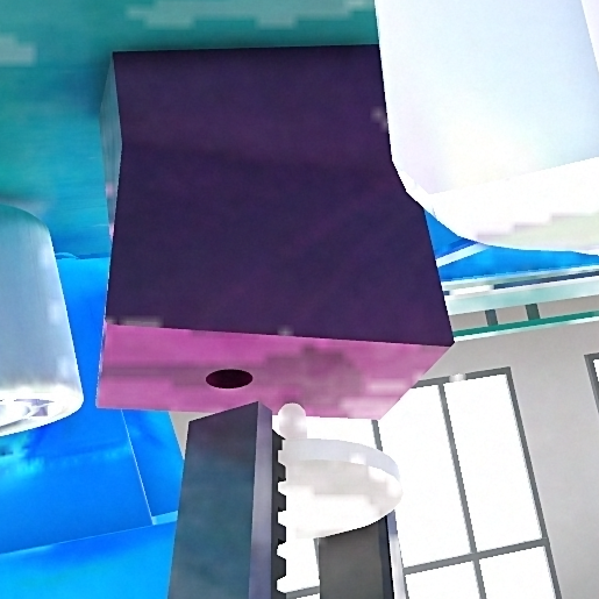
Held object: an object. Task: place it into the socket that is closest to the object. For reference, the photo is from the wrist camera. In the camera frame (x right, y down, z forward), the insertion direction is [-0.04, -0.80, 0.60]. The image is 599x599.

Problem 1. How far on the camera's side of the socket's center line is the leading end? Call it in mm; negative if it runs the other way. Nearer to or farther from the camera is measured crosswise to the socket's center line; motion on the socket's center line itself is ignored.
-10.9

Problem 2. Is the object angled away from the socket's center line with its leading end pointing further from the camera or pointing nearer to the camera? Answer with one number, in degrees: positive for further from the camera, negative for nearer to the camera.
6

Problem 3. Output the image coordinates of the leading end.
[291, 407]

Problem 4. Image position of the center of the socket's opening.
[229, 379]

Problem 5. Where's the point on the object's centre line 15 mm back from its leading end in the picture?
[298, 495]

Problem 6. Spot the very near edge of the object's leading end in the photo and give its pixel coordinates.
[291, 401]

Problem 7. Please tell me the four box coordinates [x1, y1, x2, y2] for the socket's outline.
[205, 369, 252, 388]

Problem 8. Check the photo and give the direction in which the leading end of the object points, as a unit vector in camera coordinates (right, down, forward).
[-0.04, -0.73, 0.68]

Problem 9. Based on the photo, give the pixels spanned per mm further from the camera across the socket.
2.6

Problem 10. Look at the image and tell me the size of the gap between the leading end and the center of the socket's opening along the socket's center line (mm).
0.9 mm

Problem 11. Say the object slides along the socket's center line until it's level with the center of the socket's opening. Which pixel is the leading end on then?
[290, 402]

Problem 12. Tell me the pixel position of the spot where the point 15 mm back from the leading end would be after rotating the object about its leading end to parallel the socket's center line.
[298, 499]
